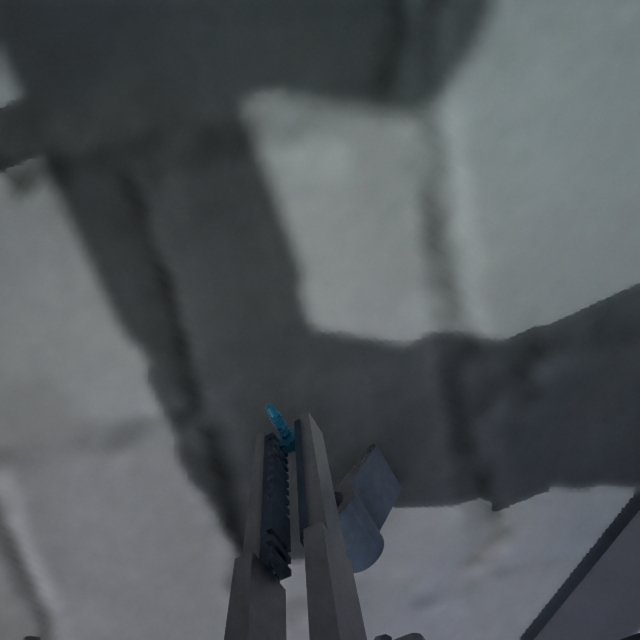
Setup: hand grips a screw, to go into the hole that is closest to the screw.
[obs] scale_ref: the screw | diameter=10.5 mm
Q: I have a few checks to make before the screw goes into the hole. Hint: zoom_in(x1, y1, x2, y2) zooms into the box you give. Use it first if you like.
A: zoom_in(200, 360, 390, 550)
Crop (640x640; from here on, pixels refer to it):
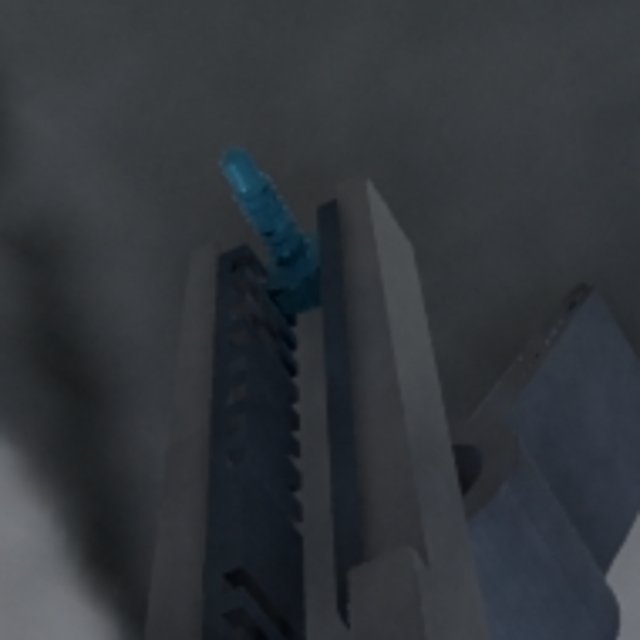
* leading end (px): (317, 292)
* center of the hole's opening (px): (440, 479)
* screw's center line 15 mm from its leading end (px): (252, 188)
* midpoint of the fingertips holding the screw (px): (302, 254)
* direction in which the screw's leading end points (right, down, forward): [0.48, 0.85, 0.22]
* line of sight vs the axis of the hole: 59 deg
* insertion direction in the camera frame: [0.49, 0.85, 0.20]
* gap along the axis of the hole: 0.0252 m
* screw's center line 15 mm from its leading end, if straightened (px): (250, 188)
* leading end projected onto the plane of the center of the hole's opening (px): (423, 461)

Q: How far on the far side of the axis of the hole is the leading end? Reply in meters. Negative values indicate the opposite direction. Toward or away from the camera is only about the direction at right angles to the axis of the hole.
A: 0.0054
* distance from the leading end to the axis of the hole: 0.0054 m
